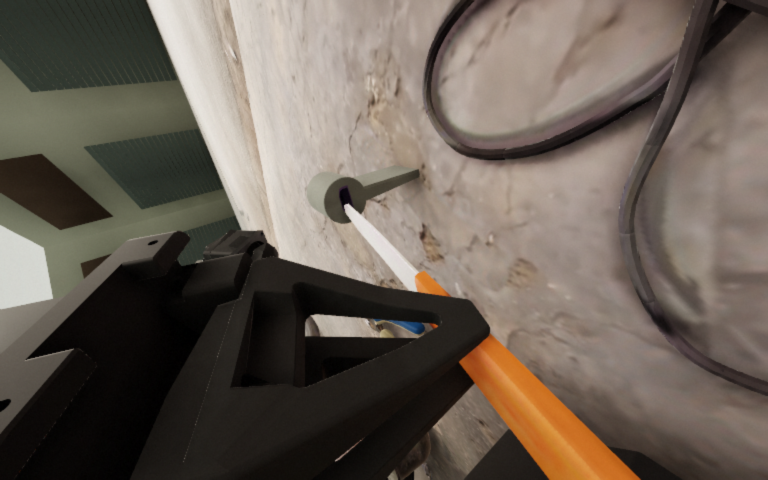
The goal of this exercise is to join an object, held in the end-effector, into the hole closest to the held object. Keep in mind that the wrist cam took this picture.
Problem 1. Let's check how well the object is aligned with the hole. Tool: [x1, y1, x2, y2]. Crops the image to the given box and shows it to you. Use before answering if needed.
[290, 160, 390, 260]
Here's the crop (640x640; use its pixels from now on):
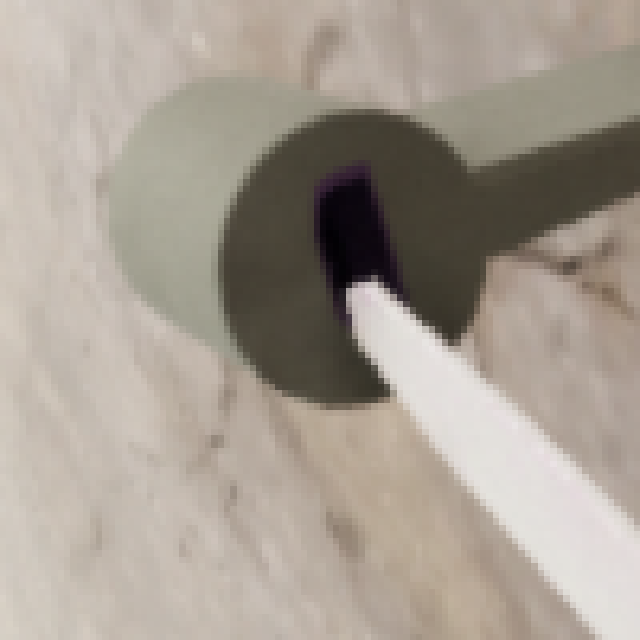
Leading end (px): x=356, y=312
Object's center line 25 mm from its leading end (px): x=432, y=397
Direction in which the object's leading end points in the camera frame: [-0.43, -0.45, 0.78]
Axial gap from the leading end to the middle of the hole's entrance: 3.2 mm
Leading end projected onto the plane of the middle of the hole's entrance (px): x=344, y=306
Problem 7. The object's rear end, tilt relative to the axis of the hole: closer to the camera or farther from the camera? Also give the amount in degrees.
3.0° closer
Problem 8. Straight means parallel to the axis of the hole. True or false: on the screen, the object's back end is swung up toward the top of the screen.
False
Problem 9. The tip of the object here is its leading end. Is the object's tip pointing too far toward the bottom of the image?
No
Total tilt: 10.8°
